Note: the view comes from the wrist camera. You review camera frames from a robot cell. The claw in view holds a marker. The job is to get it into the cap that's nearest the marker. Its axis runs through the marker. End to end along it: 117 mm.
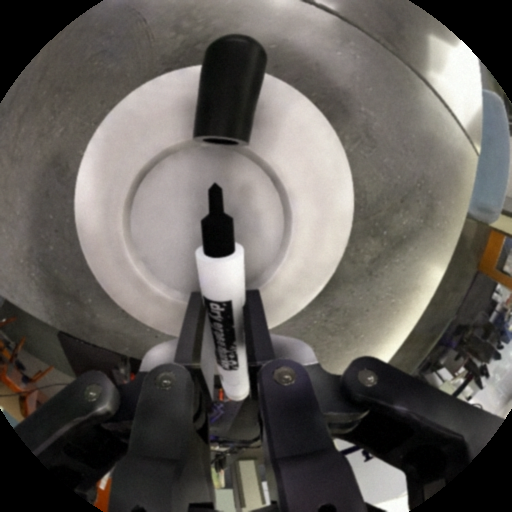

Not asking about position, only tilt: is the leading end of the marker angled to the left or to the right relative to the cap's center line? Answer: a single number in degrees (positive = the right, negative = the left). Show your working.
Leading end at (214, 182)
50 mm back along its center line: (226, 317)
If it were straight, that would be at (207, 325)
The difference has a component of 19.5 px to the right
At about 2.62 px/mm, that's 19.5 / 2.62 = 7.4 mm
Its tail end leans asin(7.4 / 50) = 9° that way, so its leading end points to the left
Answer: -9
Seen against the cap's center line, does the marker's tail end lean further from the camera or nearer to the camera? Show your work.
If it were straight, the marker would be seen about 92° from end-on
It's seen about 97° from end-on
Its tail end leans 97 - 92 = 5° further from the camera, so its leading end points nearer to the camera
Answer: Further
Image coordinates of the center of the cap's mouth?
(220, 141)
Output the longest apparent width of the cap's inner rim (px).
37
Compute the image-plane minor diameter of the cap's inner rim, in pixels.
6
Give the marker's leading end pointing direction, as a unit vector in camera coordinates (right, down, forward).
[0.00, -0.89, -0.46]
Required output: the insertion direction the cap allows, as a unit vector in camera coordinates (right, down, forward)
[0.14, -0.92, -0.37]
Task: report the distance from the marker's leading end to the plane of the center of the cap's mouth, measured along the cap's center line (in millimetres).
12.0
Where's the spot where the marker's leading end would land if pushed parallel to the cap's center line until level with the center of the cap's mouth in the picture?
(220, 140)
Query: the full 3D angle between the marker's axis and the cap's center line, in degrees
10
